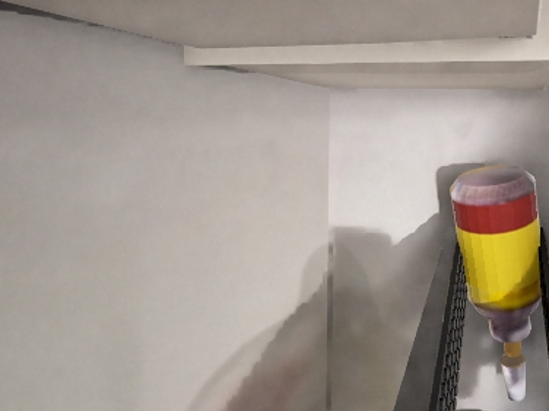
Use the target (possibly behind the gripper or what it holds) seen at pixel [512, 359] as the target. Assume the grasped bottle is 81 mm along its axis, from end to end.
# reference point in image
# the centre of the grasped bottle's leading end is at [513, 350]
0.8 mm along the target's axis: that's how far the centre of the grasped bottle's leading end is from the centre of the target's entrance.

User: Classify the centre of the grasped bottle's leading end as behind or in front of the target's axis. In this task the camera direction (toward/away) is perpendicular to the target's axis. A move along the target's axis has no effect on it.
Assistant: Behind
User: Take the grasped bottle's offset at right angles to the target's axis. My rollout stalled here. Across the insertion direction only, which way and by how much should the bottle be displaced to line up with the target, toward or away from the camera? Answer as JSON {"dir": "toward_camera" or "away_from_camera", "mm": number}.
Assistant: {"dir": "toward_camera", "mm": 4.4}
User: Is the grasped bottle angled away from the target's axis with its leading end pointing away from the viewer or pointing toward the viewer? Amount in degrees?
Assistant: Away, 7°
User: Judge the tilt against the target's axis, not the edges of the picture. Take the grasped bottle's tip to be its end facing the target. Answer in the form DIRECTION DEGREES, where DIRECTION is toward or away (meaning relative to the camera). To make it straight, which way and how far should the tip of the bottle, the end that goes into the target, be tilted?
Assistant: toward 7
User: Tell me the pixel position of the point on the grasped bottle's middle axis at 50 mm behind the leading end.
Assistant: [500, 246]
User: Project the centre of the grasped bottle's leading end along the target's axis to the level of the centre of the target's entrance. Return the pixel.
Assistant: [513, 352]
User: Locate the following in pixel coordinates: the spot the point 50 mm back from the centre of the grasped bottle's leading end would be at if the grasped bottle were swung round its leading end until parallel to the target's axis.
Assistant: [501, 240]
